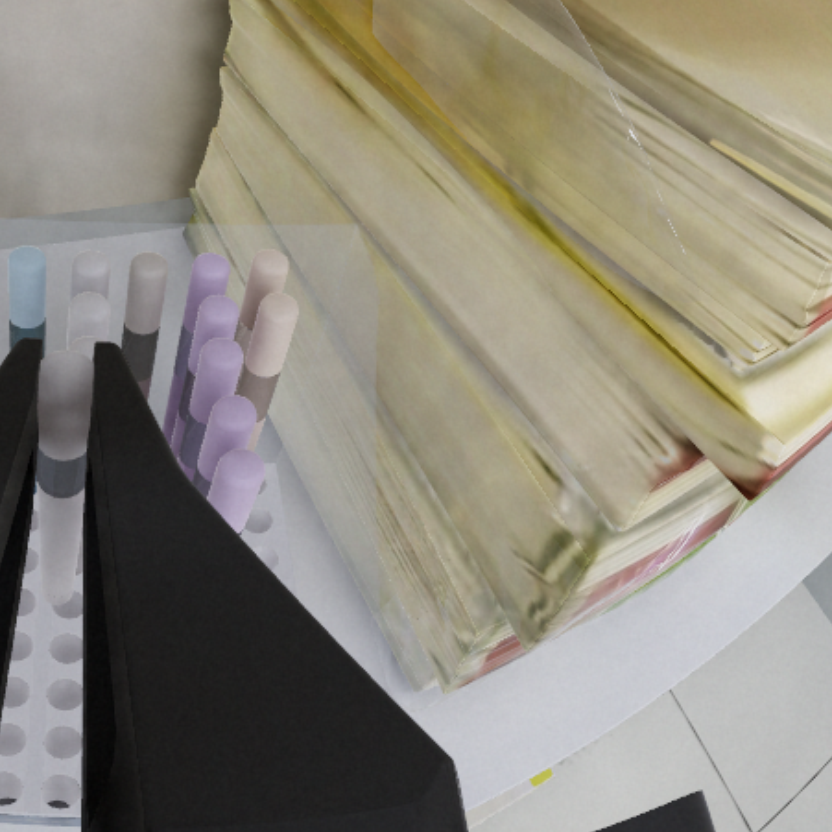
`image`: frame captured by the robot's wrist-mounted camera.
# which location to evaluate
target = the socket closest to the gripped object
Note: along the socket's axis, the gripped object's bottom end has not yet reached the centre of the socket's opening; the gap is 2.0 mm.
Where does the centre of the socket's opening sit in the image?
(69, 603)

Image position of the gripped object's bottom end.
(57, 591)

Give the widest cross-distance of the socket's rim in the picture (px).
36 px

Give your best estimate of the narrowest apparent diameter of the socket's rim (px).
30 px

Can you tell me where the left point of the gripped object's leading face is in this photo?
(41, 590)

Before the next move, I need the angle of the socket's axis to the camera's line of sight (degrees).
24°

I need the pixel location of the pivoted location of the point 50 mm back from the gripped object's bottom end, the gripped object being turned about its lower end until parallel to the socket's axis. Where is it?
(61, 503)

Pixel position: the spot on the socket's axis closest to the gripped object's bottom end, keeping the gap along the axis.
(69, 600)

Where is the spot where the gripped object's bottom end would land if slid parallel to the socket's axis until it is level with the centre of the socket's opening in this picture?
(57, 594)

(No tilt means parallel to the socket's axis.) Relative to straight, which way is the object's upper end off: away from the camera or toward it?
Its upper end is off toward the camera.

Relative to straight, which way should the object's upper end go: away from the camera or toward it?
Its upper end should go away from the camera.

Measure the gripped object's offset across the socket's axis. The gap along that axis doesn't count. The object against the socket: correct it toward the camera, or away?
toward the camera

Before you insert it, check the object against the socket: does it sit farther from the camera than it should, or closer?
Farther
